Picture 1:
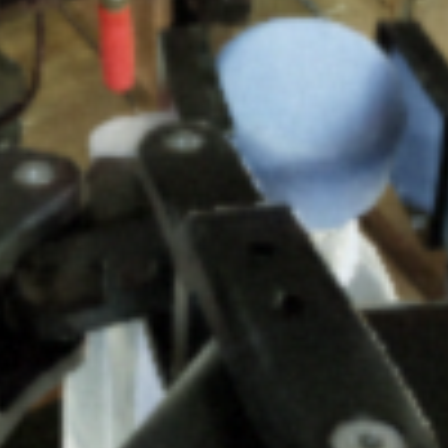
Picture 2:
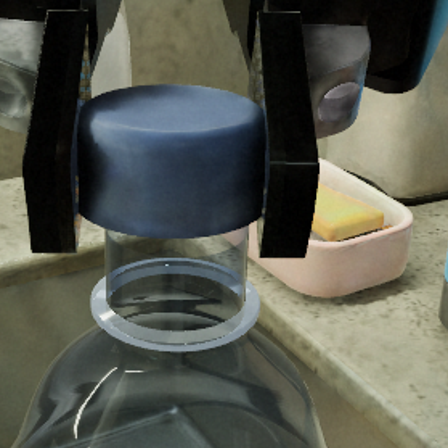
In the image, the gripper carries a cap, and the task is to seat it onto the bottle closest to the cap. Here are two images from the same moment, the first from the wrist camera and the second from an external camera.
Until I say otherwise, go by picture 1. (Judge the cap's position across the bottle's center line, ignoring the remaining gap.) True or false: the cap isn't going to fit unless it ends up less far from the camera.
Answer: True
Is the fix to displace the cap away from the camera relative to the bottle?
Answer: No
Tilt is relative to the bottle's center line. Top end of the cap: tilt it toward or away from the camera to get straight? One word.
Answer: away
